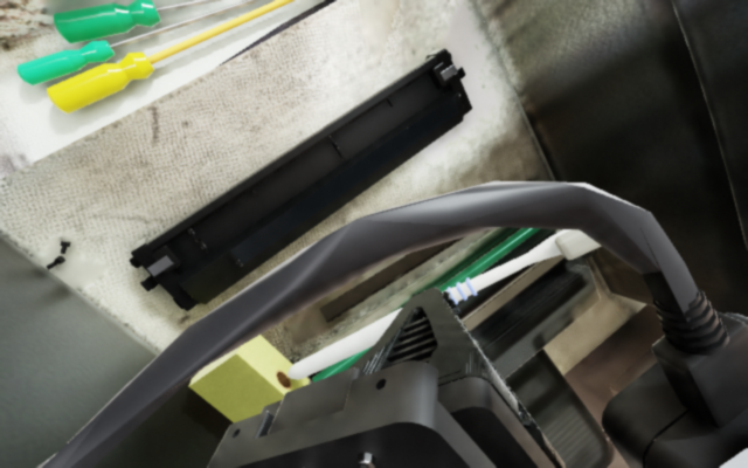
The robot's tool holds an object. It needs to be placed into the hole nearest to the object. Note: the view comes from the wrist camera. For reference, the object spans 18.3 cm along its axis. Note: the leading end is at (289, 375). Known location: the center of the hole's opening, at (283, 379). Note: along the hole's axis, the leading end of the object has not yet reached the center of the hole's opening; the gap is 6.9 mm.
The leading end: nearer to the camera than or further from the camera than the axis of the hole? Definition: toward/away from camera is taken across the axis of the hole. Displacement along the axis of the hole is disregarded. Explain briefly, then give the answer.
Leading end at (289, 375), hole at (283, 379)
Gap along the axis ≈ 6.9 mm
Pushed straight in, it lands at (281, 380)
Its miss has a component of 2.0 px nearer to the camera
Scale that way ≈ 1.27 px/mm
Offset = 2.0 / 1.27 = 1.6 mm
Answer: nearer
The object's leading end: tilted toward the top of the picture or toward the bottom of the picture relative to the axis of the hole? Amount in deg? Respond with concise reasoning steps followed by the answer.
Leading end at (289, 375)
50 mm back along its center line: (357, 342)
If it were straight, that would be at (354, 336)
The difference has a component of 7.4 px toward the bottom of the picture
At about 1.94 px/mm, that's 7.4 / 1.94 = 3.8 mm
Its rear end leans asin(3.8 / 50) = 4° that way, so its leading end points toward the top of the picture
Answer: up, 4°
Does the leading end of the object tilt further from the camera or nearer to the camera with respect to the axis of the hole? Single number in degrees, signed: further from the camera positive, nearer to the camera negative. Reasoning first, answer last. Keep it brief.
Leading end at (289, 375)
50 mm back along its center line: (357, 342)
If it were straight, that would be at (354, 336)
The difference has a component of 0.2 px further from the camera
At about 0.99 px/mm, that's 0.2 / 0.99 = 0.2 mm
Its rear end leans asin(0.2 / 50) = 0° that way
Answer: 0
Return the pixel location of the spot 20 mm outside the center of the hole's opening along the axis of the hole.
(307, 365)
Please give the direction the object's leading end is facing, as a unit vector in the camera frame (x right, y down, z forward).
[-0.80, 0.49, 0.34]
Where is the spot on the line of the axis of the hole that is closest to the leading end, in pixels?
(291, 374)
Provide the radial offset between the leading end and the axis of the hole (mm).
1.6 mm
